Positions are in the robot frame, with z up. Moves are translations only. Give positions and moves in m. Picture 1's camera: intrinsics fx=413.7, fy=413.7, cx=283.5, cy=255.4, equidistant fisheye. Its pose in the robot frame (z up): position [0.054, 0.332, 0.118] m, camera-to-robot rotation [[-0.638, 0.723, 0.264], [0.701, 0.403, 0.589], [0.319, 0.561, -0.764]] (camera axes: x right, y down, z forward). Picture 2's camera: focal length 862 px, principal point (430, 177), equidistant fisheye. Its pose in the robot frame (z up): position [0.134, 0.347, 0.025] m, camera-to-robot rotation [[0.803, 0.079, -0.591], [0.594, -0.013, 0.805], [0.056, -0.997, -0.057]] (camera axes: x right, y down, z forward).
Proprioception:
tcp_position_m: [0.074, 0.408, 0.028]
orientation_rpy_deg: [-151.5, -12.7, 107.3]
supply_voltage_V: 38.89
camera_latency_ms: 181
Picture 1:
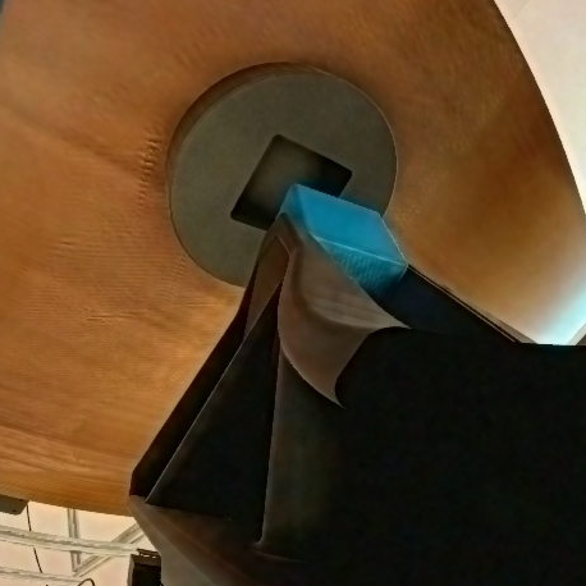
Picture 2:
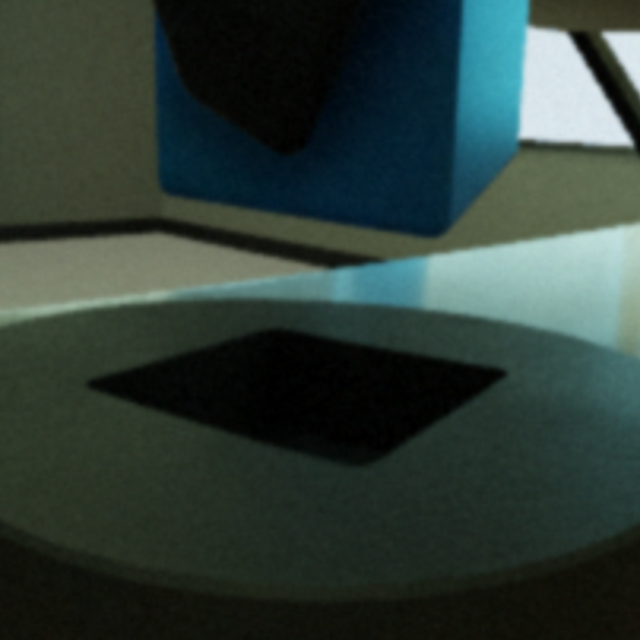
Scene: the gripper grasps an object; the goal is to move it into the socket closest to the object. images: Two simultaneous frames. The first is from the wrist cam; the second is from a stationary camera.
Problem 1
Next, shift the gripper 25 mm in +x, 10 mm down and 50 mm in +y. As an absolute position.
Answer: [0.099, 0.458, 0.018]
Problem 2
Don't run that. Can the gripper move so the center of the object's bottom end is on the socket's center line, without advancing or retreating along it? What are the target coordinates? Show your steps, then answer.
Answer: Now at [0.074, 0.408, 0.028]
Move by [-0.002, -0.003, 0.000]
x: 0.074 - 0.002 = 0.072
y: 0.408 - 0.003 = 0.405
z: 0.028 + 0.000 = 0.028
Answer: [0.072, 0.405, 0.028]
